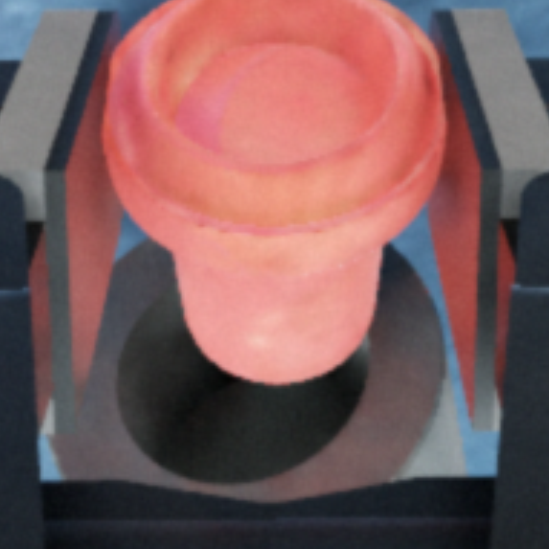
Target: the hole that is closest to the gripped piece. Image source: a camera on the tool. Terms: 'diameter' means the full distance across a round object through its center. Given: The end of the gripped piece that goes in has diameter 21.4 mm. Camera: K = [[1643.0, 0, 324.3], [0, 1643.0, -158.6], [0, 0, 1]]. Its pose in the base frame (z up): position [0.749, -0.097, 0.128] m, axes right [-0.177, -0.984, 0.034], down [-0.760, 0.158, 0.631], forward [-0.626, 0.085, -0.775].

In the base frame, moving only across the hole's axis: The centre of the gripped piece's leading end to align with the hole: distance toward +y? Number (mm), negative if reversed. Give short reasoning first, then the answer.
Move to the right ≈ -5.1 mm, along [-0.03, -0.97, -0.24]
Move further from the camera ≈ -2.5 mm, along [0.01, 0.24, -0.97]
y: -5.1 × -0.97 + -2.5 × 0.24 = 4.3 mm
=> 4.3
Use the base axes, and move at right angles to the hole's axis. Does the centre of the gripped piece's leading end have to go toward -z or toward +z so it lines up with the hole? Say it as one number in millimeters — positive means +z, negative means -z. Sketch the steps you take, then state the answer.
Move to the right ≈ -5.1 mm, along [-0.03, -0.97, -0.24]
Move further from the camera ≈ -2.5 mm, along [0.01, 0.24, -0.97]
z: -5.1 × -0.24 + -2.5 × -0.97 = 3.6 mm
=> 3.6
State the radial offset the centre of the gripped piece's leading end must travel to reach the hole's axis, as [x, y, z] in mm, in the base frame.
[0.1, 4.4, 3.6]
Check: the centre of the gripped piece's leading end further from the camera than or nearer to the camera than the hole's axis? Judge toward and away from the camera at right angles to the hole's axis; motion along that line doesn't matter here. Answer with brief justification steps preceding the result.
Leading end at (279,309), hole at (242,363)
Gap along the axis ≈ 3.2 mm
Pushed straight in, it lands at (284,327)
Its miss has a component of 20.7 px further from the camera
Scale that way ≈ 8.38 px/mm
Offset = 20.7 / 8.38 = 2.5 mm
=> Further
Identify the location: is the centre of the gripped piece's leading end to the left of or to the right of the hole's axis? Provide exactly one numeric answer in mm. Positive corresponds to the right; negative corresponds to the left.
5.1
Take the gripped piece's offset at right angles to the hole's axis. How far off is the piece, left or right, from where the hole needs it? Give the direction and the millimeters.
5.1 mm right
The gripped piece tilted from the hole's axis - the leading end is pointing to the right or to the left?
Left
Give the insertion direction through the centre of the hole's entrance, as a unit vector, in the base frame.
[-1.00, 0.03, 0.00]
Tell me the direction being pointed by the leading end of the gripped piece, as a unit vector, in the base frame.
[-0.98, 0.18, 0.00]
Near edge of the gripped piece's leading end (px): (303,389)
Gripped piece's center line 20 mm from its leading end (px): (276,181)
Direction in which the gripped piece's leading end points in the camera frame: [0.00, 0.78, 0.63]
